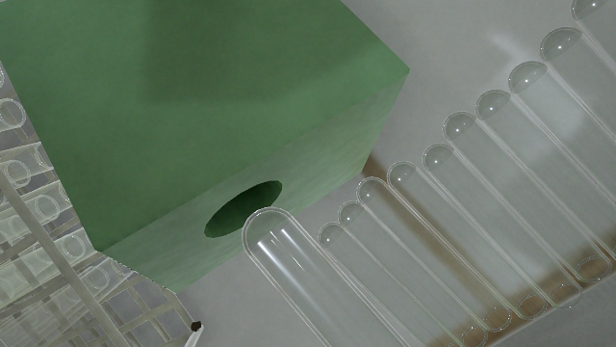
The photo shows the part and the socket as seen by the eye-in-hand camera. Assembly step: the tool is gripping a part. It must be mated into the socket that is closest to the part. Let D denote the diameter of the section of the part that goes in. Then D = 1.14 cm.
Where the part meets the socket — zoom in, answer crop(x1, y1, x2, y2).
crop(140, 117, 370, 347)
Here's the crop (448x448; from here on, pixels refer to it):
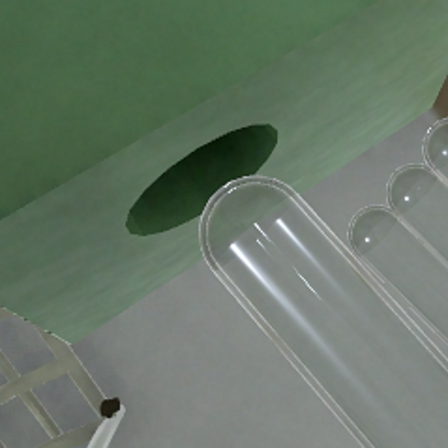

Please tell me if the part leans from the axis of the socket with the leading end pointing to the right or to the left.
Left

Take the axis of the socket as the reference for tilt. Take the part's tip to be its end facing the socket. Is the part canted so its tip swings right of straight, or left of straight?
Left

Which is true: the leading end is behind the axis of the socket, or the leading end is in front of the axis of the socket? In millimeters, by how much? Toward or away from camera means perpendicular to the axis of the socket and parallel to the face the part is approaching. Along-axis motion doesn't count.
2 mm behind

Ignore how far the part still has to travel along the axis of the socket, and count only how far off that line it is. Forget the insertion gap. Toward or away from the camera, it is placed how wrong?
Too far away from the camera

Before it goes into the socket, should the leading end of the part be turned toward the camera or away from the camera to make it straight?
away

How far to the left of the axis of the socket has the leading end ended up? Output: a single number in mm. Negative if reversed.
-1

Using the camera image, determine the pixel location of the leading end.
(219, 190)

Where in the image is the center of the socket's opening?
(205, 181)

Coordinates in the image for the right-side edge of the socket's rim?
(278, 131)

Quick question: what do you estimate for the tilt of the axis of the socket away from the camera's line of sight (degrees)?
71

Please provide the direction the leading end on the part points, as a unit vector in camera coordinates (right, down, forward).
[-0.68, -0.72, 0.18]

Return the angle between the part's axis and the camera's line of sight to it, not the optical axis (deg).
79

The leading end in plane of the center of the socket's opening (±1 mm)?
Yes

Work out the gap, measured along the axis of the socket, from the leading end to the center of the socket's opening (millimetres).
1

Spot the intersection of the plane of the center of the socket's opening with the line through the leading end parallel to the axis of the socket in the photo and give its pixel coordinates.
(215, 184)
